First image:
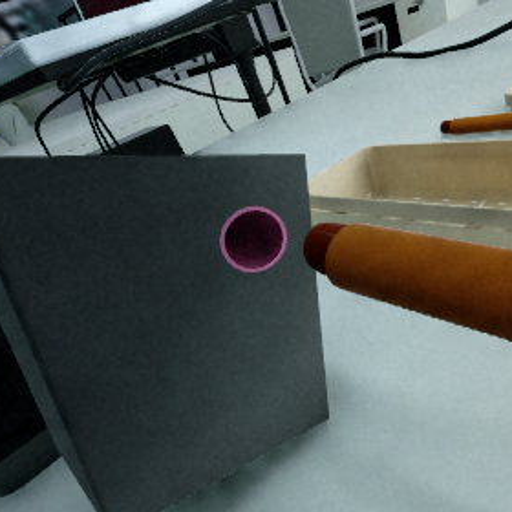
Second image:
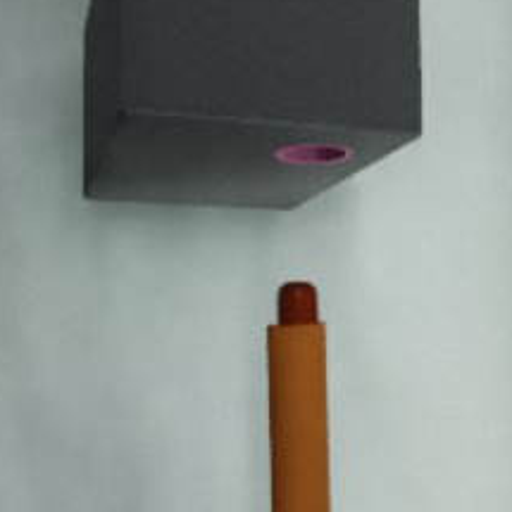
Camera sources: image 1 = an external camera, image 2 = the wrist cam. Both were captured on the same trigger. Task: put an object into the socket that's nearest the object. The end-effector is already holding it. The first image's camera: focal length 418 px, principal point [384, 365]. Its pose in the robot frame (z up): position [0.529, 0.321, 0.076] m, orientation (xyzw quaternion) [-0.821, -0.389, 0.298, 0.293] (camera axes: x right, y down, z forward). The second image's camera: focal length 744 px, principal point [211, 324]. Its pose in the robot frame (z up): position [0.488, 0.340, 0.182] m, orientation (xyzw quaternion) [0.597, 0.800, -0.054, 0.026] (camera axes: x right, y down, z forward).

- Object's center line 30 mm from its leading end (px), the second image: [299, 453]
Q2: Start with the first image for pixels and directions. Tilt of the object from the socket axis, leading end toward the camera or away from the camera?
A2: Toward
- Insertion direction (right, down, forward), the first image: [-0.73, -0.29, 0.61]
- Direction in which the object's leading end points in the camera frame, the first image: [-0.75, -0.33, 0.57]
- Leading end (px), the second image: [296, 281]
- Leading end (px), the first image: [316, 245]
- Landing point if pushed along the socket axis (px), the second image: [295, 149]
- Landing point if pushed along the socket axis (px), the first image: [231, 230]
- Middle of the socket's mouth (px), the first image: [255, 240]
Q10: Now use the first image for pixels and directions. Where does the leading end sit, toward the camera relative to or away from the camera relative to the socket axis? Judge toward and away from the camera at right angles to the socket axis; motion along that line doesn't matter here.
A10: Toward
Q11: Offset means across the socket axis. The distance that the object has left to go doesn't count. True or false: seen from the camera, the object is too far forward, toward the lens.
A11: True
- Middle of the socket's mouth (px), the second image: [313, 154]
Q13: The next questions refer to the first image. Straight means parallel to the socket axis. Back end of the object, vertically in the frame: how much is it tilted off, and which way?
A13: 2°, down
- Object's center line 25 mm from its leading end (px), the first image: [469, 283]
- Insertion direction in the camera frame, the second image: [-0.01, -1.00, 0.06]
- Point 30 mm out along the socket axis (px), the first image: [371, 262]
